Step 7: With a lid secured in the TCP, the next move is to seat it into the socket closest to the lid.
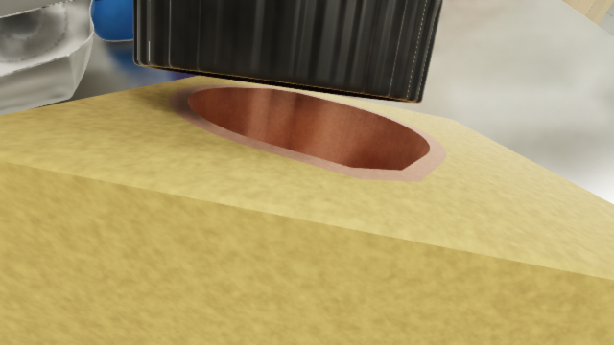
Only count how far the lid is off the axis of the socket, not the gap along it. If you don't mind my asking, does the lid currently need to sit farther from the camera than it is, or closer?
farther
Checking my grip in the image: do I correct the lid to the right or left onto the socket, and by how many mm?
Right, 9.1 mm
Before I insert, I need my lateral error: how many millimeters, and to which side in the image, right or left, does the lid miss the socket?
9.1 mm, left
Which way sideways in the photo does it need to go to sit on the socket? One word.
right
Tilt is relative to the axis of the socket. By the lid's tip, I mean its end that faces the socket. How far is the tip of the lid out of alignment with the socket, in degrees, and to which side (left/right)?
4 degrees, right
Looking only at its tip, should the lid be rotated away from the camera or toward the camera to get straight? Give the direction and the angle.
Away from the camera, 8°
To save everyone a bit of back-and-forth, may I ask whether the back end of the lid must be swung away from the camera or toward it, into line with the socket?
Toward
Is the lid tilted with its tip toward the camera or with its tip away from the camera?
It's tilted 8° with its tip toward the camera.
